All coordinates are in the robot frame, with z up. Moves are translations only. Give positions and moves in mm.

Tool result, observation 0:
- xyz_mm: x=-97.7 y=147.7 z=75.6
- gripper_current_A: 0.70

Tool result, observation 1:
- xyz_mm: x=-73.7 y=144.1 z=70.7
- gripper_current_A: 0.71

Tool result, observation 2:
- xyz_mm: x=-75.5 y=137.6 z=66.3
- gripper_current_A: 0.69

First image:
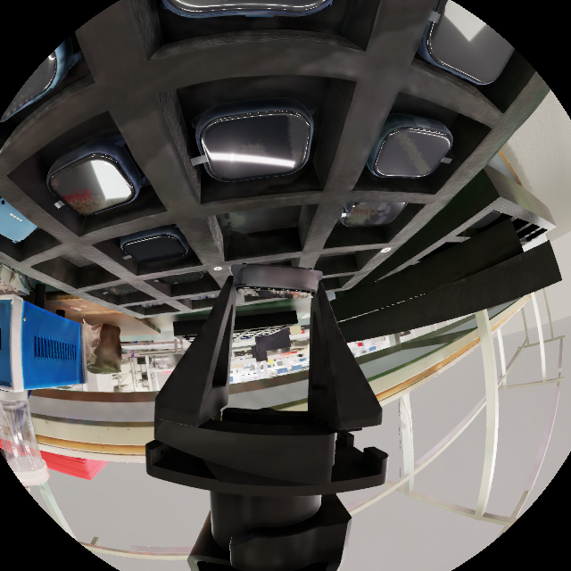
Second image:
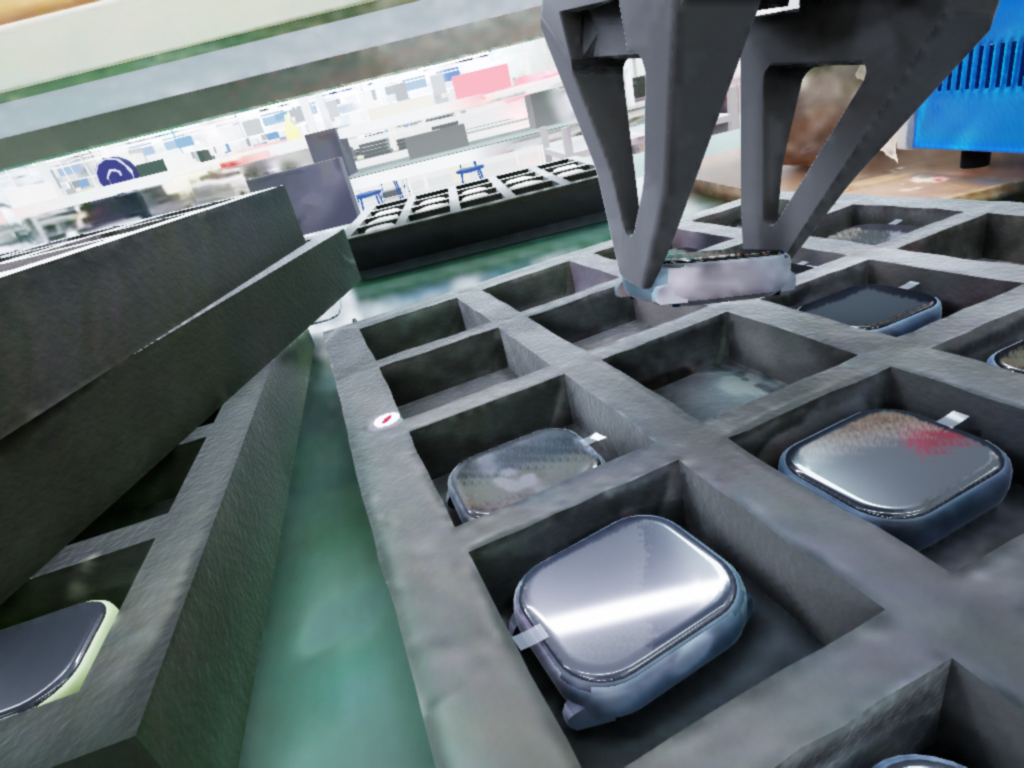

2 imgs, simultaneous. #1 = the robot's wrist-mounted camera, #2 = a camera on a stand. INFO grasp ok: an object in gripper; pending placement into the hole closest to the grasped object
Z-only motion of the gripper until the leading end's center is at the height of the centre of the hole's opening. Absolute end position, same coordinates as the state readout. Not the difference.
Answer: x=-75.5 y=137.6 z=43.9
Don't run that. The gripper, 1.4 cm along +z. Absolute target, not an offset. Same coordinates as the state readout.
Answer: x=-75.5 y=137.6 z=80.3
